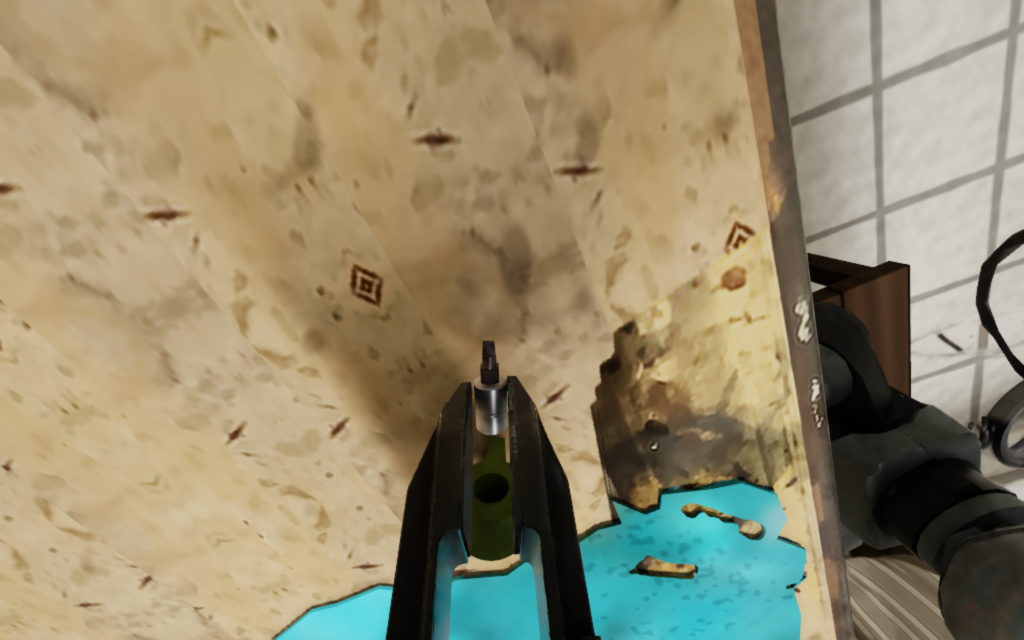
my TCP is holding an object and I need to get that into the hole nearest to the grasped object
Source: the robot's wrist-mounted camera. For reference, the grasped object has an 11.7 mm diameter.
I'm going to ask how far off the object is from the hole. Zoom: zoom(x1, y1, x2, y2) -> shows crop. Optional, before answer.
zoom(380, 250, 660, 530)
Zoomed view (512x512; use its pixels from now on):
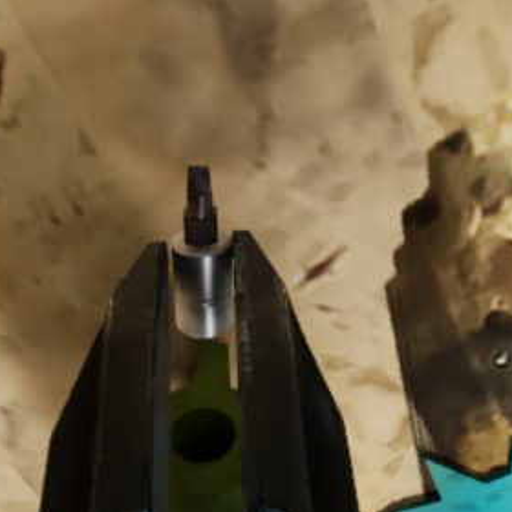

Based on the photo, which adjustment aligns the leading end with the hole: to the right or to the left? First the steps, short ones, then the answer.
Leading end at (205, 321), hole at (203, 434)
Gap along the axis ≈ 33.9 mm
Pushed straight in, it lands at (211, 444)
Its miss has a component of 7.7 px to the right
Scale that way ≈ 4.41 px/mm
Offset = 7.7 / 4.41 = 1.7 mm
=> Left

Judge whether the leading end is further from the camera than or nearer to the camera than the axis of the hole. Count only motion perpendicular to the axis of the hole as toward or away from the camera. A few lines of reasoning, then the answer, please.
Leading end at (205, 321), hole at (203, 434)
Gap along the axis ≈ 33.9 mm
Pushed straight in, it lands at (211, 444)
Its miss has a component of 11.1 px nearer to the camera
Scale that way ≈ 3.6 px/mm
Offset = 11.1 / 3.6 = 3.1 mm
=> Nearer

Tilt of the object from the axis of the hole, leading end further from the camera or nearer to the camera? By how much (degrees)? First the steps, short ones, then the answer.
If it were straight, the object would be seen about 52° from end-on
It's seen about 52° from end-on
Its tail end leans 52 - 52 = 0°
=> 0 degrees
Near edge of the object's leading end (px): (206, 340)
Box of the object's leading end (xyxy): [176, 304, 233, 340]
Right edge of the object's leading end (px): (233, 319)
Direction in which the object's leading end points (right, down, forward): [0.02, 0.93, 0.35]
